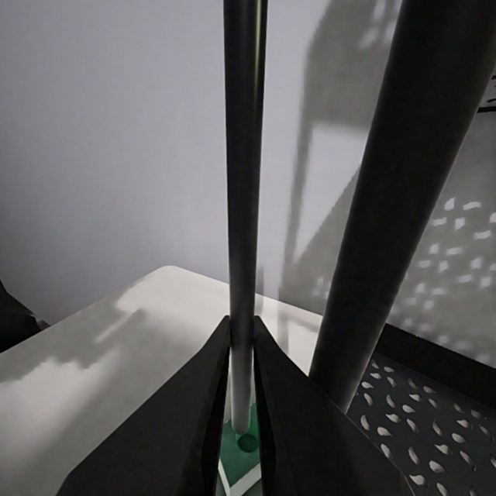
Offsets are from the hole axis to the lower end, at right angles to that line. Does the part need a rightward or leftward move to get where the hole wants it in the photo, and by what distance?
Rightward, 6 mm

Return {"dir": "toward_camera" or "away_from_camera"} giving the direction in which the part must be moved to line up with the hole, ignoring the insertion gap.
{"dir": "toward_camera"}

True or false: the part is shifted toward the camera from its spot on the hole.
False
